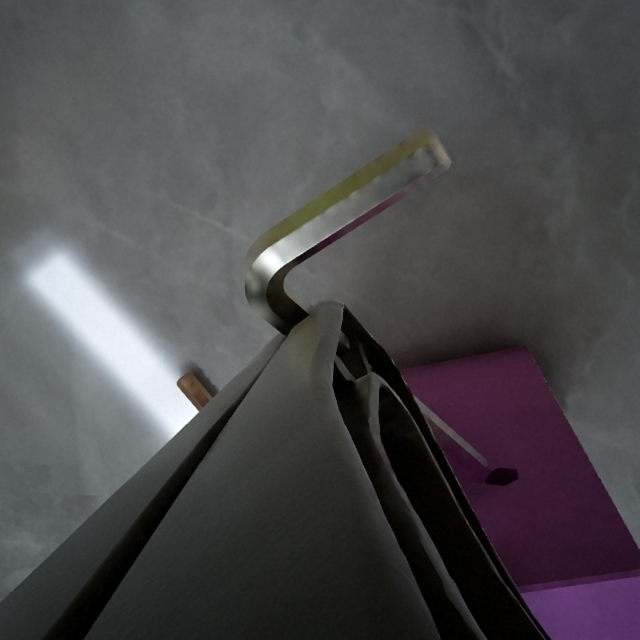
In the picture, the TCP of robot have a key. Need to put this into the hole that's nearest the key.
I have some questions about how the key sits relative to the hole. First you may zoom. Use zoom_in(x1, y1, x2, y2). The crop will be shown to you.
zoom_in(360, 350, 580, 570)
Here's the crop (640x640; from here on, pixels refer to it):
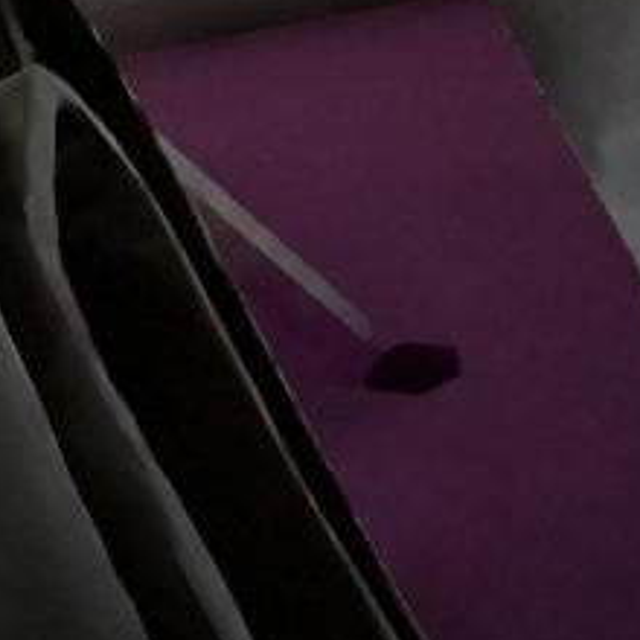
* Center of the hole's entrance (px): [411, 368]
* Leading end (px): [346, 355]
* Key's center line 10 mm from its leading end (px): [270, 289]
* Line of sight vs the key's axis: 29 degrees
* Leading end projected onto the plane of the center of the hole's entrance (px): [358, 417]
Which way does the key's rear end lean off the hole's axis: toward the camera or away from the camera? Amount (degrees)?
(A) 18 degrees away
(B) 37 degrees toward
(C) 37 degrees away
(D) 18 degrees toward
B
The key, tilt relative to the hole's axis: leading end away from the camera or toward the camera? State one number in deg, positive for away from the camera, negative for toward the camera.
37
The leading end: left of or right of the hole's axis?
Left
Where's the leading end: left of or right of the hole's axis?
Left
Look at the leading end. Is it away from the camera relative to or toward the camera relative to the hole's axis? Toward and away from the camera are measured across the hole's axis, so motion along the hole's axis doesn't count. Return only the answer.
Toward
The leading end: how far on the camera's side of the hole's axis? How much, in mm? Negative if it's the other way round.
4.3
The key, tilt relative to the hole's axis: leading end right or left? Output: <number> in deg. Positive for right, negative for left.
17
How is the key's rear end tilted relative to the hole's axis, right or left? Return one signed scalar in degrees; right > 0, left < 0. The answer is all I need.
-17
